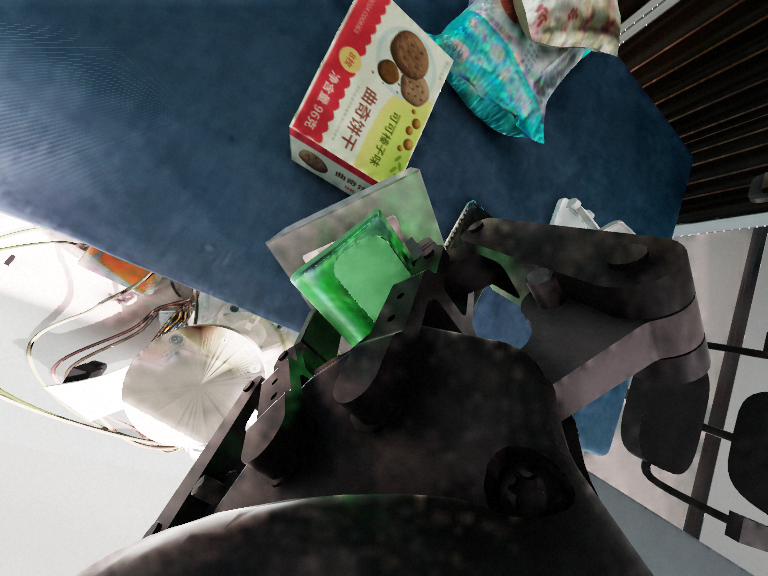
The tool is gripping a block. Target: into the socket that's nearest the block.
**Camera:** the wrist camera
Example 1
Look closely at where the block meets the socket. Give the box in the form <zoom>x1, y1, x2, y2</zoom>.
<zoom>230, 120, 470, 360</zoom>
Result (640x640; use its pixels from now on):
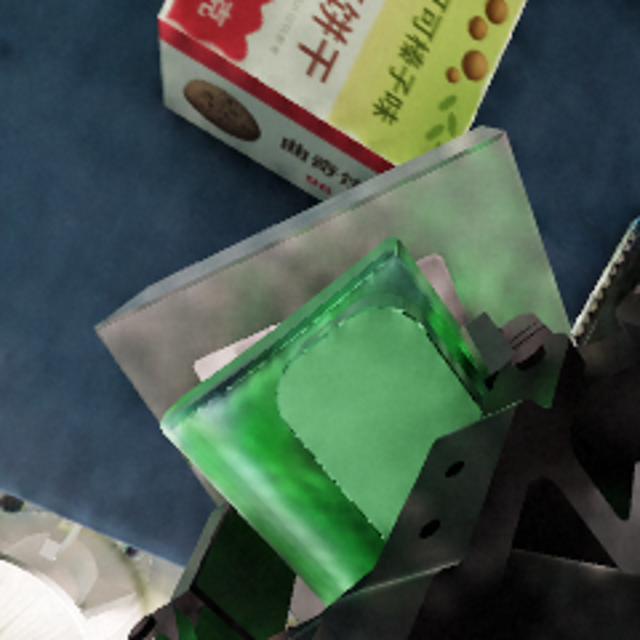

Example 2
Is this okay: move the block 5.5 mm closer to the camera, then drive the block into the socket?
Not yet. That move goes the wrong way. Swing the block's tail end 7° farther from the camera, pivoting on its leading end. Turn it 12° clockwise, as seen from its tail end. Shift the block 5.5 mm farther from the camera. Then guide it straight in.
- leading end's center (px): (374, 436)
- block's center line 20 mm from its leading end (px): (370, 469)
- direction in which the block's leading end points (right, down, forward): [-0.01, -0.36, 0.93]
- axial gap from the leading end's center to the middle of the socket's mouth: 12.5 mm
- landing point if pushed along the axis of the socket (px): (375, 413)
